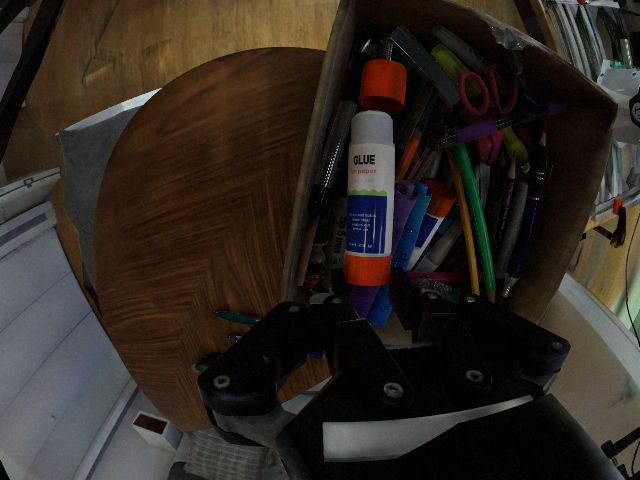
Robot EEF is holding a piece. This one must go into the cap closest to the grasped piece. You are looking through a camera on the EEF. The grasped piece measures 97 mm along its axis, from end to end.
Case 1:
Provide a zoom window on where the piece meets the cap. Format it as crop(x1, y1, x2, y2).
crop(260, 30, 510, 280)
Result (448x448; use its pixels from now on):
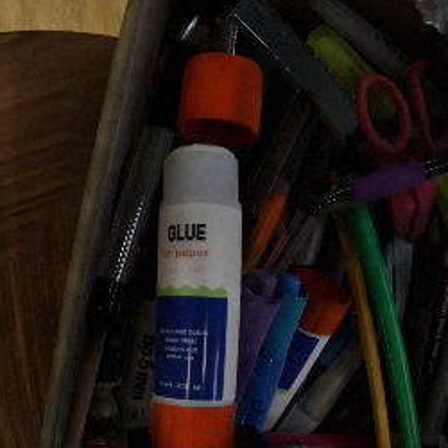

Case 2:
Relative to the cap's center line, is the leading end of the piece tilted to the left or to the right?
Left

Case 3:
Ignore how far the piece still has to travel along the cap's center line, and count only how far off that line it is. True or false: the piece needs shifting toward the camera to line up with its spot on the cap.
False

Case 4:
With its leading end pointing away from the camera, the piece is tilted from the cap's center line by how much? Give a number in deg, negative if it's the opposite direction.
2

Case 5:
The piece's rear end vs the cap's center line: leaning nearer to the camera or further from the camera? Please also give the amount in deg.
2 deg nearer
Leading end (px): [200, 154]
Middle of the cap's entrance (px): [217, 133]
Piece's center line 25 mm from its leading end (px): [201, 227]
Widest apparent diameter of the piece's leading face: 68 px
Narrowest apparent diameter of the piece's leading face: 23 px
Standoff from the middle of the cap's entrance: 9.6 mm
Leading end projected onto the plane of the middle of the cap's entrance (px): [203, 128]
